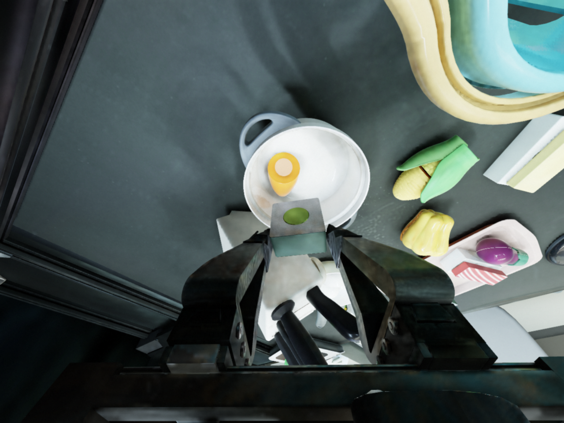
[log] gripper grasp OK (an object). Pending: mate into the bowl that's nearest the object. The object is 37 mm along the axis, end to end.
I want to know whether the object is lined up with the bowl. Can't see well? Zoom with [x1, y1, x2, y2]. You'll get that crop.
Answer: [180, 70, 450, 340]
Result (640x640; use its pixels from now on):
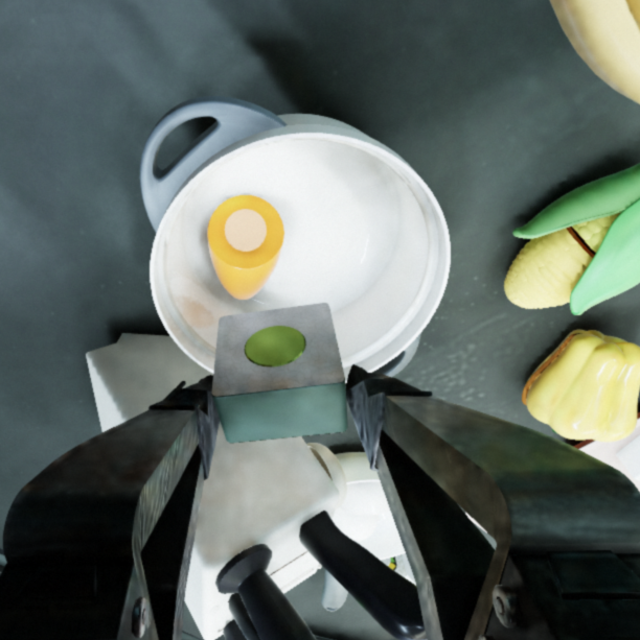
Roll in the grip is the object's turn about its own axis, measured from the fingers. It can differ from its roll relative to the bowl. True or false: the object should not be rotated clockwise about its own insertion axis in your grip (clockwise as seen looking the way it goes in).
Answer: False
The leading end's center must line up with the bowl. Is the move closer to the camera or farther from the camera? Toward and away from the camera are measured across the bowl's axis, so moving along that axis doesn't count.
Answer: Farther
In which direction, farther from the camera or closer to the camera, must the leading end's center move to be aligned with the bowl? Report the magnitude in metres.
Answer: Farther, 0.002 m
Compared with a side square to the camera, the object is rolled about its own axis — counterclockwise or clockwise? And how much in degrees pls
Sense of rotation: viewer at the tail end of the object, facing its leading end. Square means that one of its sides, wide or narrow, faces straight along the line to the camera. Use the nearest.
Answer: Counterclockwise, 5°
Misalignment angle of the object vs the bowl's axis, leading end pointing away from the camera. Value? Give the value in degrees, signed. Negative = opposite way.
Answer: -1
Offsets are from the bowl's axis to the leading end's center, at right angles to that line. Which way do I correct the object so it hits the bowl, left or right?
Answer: right
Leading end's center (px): (277, 333)
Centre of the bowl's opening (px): (297, 287)
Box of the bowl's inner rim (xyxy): [154, 137, 446, 389]
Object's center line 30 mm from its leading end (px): (280, 397)
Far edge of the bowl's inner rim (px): (307, 389)
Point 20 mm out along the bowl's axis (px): (302, 317)
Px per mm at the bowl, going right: 2.6
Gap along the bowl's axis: 0.030 m
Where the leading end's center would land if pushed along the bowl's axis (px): (273, 287)
